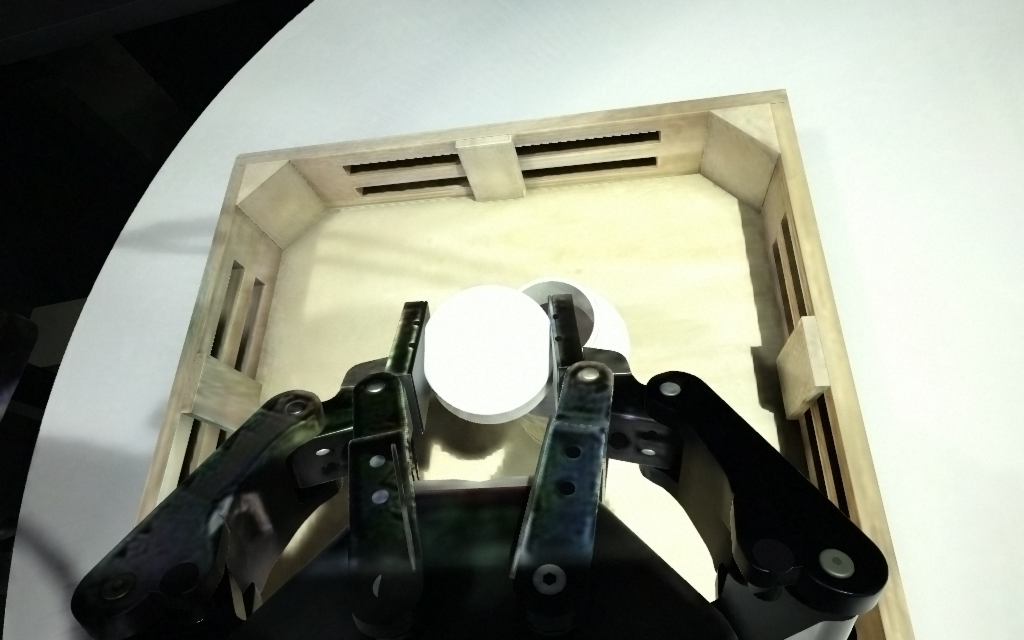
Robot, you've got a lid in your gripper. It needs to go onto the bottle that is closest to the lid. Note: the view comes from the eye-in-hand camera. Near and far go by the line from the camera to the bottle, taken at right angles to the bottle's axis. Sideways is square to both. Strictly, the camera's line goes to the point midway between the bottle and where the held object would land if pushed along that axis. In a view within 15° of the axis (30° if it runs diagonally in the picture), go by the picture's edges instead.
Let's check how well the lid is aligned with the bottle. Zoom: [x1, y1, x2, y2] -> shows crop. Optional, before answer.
[330, 210, 760, 640]
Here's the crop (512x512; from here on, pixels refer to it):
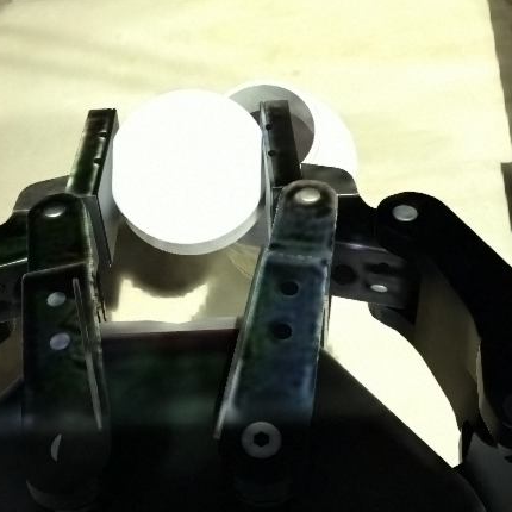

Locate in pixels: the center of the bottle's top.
(260, 130)

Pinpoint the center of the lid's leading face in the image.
(191, 177)

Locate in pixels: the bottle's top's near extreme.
(285, 181)

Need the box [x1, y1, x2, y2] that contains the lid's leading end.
[114, 106, 269, 254]

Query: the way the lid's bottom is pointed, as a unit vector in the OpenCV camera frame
[0.05, 0.37, 0.93]

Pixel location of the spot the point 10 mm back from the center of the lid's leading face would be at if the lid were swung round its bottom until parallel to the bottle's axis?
(182, 162)

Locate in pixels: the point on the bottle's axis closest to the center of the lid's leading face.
(250, 96)

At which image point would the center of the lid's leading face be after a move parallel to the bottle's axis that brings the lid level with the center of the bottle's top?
(208, 204)

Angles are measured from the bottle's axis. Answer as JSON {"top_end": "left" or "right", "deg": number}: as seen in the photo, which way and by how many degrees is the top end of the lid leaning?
{"top_end": "right", "deg": 6}

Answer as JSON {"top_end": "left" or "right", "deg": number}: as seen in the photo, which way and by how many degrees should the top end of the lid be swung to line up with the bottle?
{"top_end": "left", "deg": 6}

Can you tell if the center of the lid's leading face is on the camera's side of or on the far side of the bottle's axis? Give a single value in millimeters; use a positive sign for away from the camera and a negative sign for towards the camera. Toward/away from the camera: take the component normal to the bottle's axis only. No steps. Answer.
-14.7

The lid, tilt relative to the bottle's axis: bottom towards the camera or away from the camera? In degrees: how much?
6° away

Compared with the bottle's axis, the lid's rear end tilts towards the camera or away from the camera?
towards

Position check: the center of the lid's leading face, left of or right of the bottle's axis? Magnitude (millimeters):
22.5 mm left

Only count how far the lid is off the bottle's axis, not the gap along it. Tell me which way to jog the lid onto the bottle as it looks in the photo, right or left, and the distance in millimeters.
Right, 22.5 millimeters
